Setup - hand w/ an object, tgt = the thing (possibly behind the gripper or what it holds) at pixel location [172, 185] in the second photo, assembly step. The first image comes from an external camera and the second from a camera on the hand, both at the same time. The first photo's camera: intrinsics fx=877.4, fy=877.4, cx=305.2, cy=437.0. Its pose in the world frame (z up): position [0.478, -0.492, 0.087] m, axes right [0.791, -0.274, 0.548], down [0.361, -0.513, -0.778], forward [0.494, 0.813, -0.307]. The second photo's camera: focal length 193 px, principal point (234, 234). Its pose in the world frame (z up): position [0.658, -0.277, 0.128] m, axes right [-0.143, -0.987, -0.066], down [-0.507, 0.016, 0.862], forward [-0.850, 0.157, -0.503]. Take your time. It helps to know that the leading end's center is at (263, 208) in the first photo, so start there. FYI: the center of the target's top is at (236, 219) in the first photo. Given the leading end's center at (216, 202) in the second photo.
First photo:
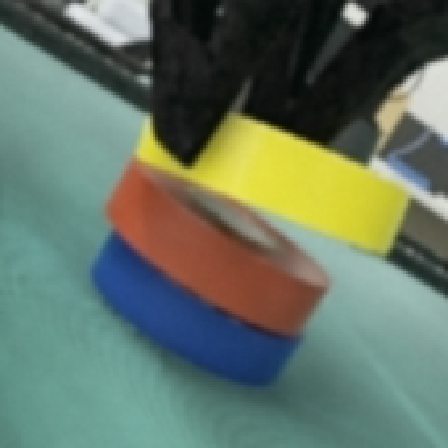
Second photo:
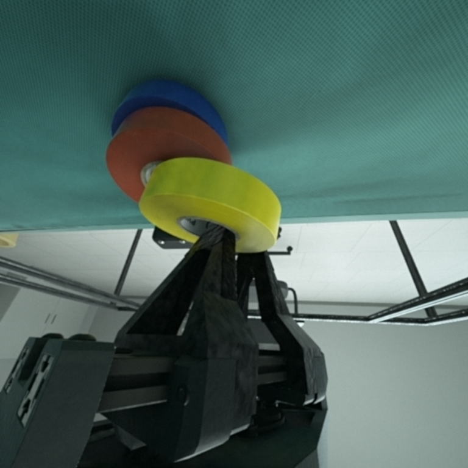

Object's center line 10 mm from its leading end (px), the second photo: (212, 217)
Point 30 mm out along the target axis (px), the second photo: (159, 224)
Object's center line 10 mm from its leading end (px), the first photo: (275, 174)
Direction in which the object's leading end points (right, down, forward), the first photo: [-0.36, 0.91, 0.23]

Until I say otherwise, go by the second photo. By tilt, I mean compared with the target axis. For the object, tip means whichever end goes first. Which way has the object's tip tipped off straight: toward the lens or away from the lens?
Toward the lens, by 13°.
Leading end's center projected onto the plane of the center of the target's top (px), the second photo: (218, 188)

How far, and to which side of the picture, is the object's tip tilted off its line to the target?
5° to the right

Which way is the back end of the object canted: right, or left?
It's canted left.
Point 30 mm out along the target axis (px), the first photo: (286, 137)
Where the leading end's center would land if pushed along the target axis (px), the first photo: (242, 241)

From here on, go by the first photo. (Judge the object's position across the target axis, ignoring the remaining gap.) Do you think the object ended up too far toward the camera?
Yes
